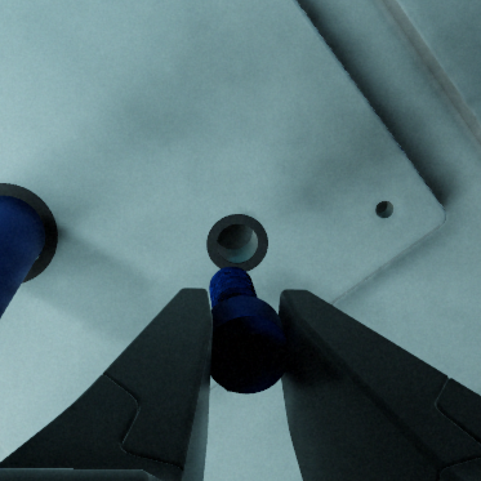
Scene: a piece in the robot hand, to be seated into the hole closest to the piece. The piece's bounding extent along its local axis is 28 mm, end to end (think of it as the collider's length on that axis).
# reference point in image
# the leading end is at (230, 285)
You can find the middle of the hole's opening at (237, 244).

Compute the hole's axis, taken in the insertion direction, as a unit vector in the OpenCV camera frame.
[-0.02, -0.21, 0.98]
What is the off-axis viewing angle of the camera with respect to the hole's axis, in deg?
18 deg
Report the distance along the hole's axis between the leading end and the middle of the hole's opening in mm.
18.2 mm
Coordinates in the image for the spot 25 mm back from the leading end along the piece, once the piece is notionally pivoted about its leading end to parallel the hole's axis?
(245, 345)
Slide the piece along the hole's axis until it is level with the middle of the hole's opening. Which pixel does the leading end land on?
(223, 255)
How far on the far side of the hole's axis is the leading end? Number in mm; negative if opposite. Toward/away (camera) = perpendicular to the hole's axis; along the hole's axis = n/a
1.5
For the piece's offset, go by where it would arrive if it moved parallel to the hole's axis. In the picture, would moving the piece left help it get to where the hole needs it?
No
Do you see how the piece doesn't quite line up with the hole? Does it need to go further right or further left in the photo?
It needs to go further right.
